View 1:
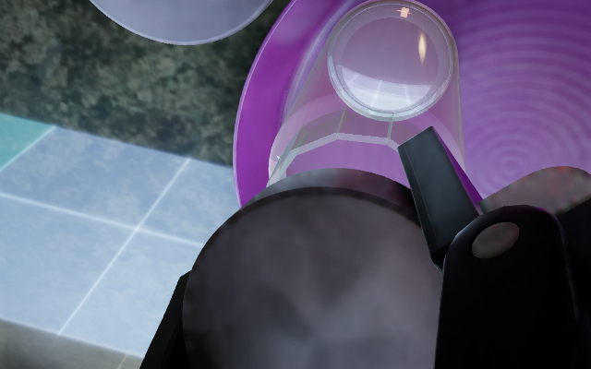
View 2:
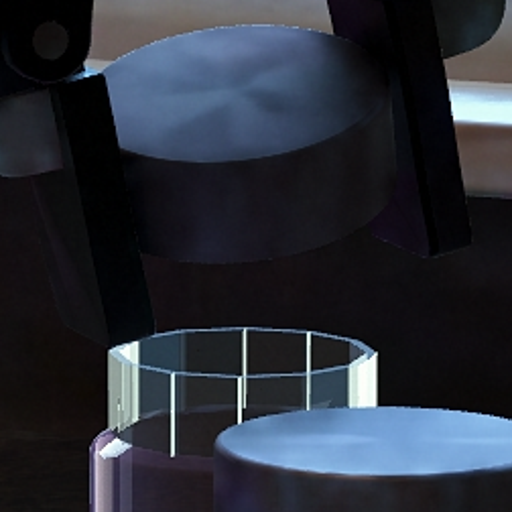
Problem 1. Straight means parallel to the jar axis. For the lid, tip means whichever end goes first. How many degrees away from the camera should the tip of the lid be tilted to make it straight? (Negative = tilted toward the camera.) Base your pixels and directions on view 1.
-19°
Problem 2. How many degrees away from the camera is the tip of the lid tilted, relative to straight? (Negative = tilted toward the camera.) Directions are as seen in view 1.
19°
